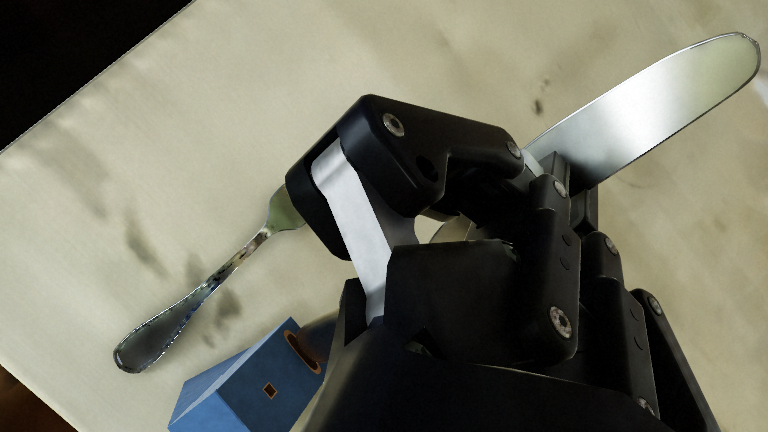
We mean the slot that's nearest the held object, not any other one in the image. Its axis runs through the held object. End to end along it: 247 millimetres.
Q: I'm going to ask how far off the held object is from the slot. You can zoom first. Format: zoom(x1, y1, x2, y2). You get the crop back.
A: zoom(270, 310, 370, 410)
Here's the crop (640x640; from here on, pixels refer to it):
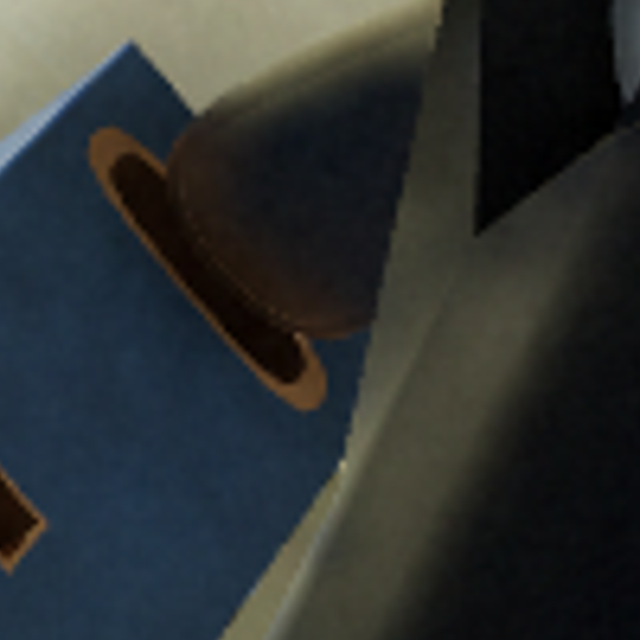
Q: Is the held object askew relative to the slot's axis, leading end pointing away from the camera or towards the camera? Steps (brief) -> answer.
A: If it were straight, the held object would be seen about 53° from end-on
It's seen about 31° from end-on
Its tail end leans 53 - 31 = 22° towards the camera, so its leading end points away from the camera
=> away
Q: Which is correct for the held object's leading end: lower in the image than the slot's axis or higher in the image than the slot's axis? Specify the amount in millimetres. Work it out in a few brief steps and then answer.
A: Leading end at (226, 262), slot at (208, 268)
Gap along the axis ≈ 2.3 mm
Pushed straight in, it lands at (209, 274)
Its miss has a component of 6.2 px down in the image
Scale that way ≈ 11.48 px/mm
Offset = 6.2 / 11.48 = 0.5 mm
=> 0.5 mm lower
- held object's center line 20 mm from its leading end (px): (331, 188)
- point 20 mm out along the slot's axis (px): (363, 153)
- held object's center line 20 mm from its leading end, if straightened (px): (383, 146)
